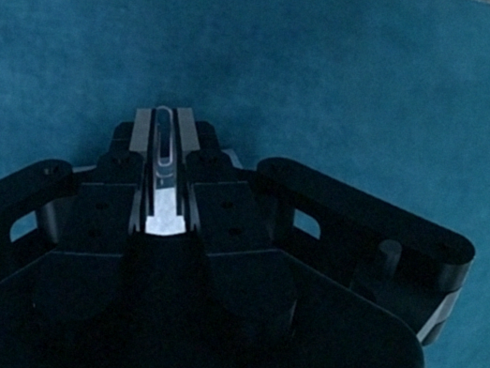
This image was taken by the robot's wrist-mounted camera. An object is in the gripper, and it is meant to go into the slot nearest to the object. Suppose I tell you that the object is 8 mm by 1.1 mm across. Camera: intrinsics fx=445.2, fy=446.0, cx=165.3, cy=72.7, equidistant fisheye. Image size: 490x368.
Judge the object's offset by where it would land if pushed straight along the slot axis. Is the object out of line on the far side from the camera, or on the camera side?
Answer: On the camera side, 2 mm.
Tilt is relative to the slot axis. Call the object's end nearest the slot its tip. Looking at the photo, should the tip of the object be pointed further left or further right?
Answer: It should be pointed further right.
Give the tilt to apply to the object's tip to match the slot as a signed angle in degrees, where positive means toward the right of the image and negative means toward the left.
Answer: +6°
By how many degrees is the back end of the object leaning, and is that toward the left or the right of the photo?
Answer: 6°, toward the right.
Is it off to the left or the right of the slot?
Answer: right
